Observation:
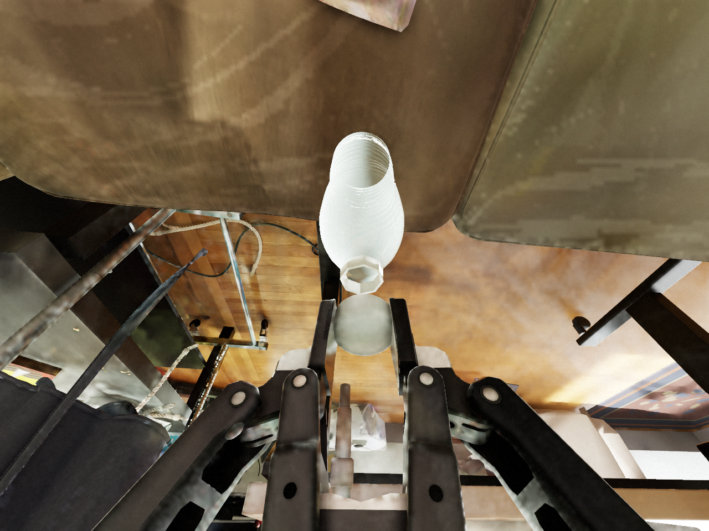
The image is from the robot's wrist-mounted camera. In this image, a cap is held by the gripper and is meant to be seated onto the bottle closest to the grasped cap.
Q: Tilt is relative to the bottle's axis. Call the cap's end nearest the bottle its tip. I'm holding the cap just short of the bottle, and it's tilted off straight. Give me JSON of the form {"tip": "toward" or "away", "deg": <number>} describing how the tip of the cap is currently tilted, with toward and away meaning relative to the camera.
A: {"tip": "away", "deg": 13}
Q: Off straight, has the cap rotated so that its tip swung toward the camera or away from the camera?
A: Away from the camera
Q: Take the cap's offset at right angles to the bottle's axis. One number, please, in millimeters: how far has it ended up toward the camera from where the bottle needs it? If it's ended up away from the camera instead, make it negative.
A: -2 mm
